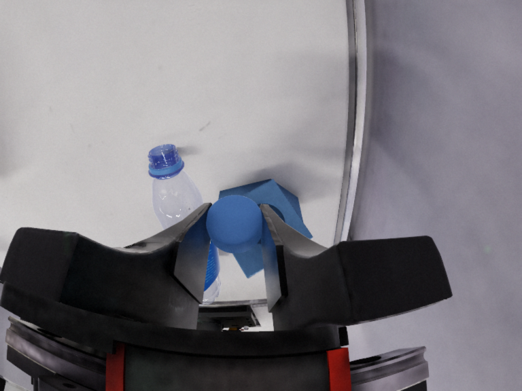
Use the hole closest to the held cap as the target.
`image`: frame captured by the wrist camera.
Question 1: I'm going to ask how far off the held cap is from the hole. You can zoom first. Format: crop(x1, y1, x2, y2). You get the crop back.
crop(140, 160, 320, 340)
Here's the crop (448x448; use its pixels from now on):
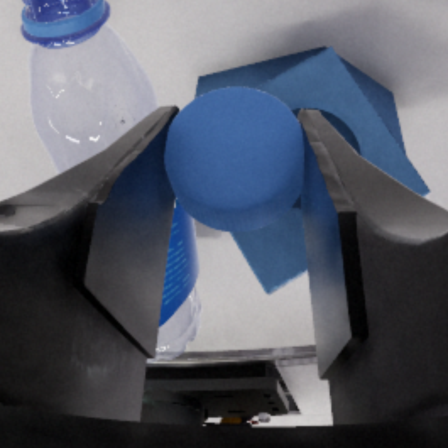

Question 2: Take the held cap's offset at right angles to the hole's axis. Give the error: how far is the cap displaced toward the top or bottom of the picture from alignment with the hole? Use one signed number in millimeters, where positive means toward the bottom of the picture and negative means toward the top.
+16.0 mm

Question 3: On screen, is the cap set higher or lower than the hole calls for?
lower

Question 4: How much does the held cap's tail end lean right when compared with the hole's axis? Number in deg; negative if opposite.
-1

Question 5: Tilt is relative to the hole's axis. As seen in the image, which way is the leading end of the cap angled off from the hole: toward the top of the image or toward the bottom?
bottom

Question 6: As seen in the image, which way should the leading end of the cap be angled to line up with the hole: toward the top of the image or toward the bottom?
top

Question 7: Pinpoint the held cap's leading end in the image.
[237, 169]

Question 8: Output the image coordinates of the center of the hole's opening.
[307, 153]

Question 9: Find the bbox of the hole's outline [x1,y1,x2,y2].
[250, 100, 364, 209]

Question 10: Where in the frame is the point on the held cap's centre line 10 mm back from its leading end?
[233, 148]

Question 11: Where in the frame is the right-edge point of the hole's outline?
[364, 153]

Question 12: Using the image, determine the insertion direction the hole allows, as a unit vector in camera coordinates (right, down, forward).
[-0.02, 0.37, 0.93]

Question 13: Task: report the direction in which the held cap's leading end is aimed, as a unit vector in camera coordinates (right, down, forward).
[0.00, 0.57, 0.82]

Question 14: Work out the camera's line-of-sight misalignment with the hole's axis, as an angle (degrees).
15

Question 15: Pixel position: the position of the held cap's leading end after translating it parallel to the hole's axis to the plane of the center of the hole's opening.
[250, 202]
